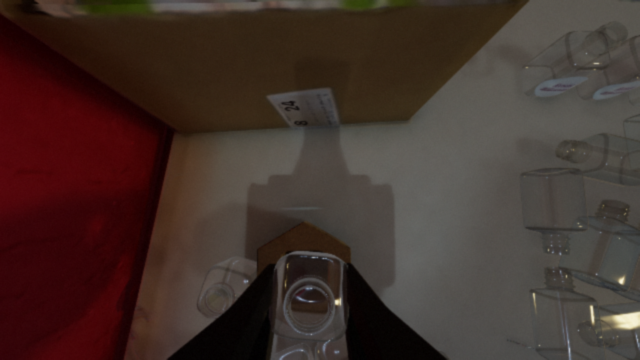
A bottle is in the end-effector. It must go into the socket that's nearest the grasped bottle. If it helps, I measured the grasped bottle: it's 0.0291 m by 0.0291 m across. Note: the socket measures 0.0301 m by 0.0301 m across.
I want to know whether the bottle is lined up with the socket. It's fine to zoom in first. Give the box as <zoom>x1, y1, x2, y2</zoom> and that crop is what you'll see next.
<zoom>220, 200, 380, 360</zoom>
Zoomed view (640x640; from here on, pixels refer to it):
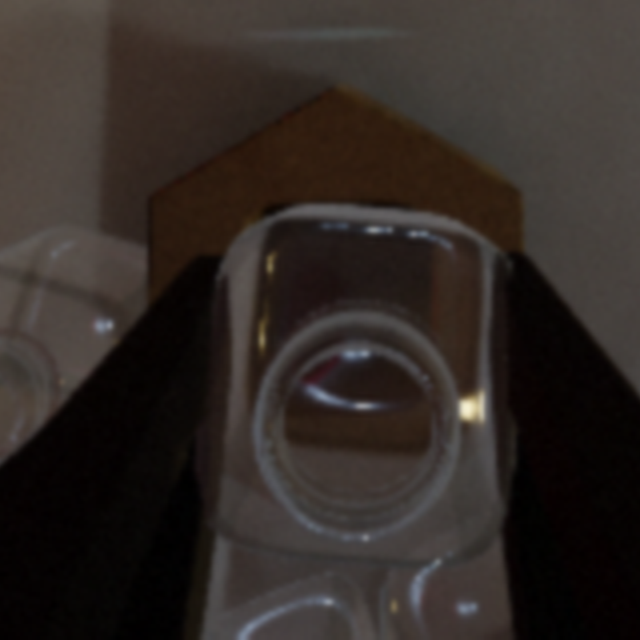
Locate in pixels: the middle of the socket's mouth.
(335, 307)
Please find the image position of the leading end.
(366, 324)
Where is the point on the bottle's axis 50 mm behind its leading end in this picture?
(358, 410)
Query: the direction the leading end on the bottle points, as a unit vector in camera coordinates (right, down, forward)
[-0.02, 0.23, 0.97]
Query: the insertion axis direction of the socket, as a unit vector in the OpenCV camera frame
[0.00, 0.15, 0.99]
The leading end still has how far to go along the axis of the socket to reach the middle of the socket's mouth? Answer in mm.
Can't tell exactly when looking along the axis: roughly 11 to 28 mm. A side view would help.
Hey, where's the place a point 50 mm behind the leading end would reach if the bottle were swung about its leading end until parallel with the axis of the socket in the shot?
(350, 466)
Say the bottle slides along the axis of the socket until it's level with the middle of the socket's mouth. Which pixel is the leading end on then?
(370, 292)
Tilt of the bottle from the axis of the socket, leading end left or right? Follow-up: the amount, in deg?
Left, 1 deg
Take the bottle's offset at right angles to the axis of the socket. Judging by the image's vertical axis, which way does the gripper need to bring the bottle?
Down
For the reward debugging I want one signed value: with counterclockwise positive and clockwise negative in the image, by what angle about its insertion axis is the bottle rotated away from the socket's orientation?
-6°
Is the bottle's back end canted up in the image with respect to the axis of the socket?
Yes
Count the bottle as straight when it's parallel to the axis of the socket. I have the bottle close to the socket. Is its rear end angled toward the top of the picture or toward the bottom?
Top
